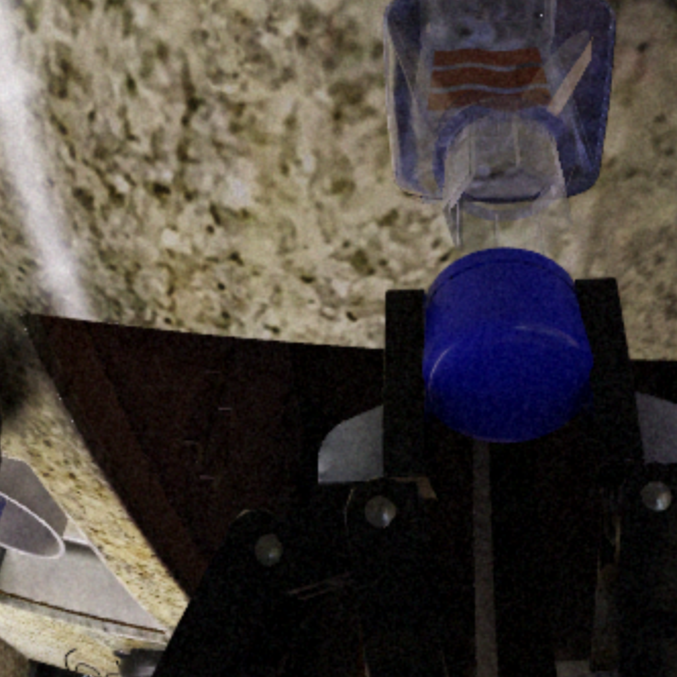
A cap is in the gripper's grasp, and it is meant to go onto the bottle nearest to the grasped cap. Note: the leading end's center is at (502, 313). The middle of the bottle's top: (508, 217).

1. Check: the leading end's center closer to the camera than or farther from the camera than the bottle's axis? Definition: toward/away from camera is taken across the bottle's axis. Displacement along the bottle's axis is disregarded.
Farther
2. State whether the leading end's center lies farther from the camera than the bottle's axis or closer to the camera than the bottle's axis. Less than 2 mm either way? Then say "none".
Farther
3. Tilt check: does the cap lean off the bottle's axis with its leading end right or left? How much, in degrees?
1° left
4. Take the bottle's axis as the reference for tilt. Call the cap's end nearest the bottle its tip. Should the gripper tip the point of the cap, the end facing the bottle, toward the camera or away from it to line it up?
Toward the camera
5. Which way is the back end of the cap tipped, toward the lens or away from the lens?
Toward the lens
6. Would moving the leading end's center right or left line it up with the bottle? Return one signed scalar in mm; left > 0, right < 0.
-2.8
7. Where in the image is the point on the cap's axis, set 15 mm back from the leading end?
(507, 364)
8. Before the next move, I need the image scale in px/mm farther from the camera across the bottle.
4.1
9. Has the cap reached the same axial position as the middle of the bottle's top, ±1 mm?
No
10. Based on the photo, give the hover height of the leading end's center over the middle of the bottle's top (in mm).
10.4
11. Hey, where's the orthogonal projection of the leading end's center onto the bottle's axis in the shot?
(511, 250)
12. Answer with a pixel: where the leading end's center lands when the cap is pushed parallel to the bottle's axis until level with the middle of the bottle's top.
(499, 279)
